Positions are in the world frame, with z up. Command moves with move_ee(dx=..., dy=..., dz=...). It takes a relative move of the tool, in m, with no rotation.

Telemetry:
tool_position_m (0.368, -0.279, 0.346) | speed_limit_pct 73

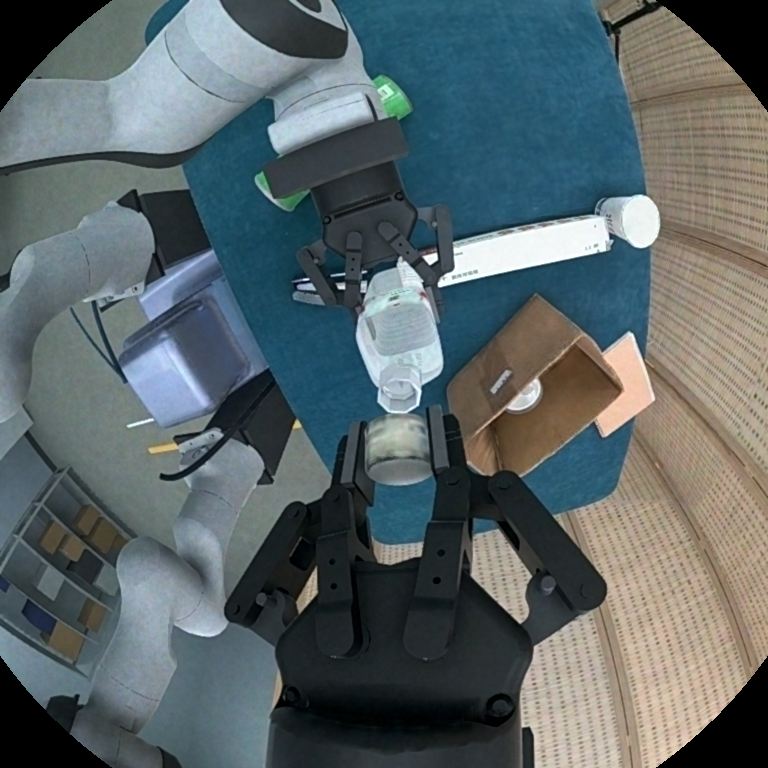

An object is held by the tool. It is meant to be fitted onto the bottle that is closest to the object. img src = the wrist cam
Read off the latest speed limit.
73%
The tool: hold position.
move_ee(dx=0.000, dy=0.000, dz=0.000)
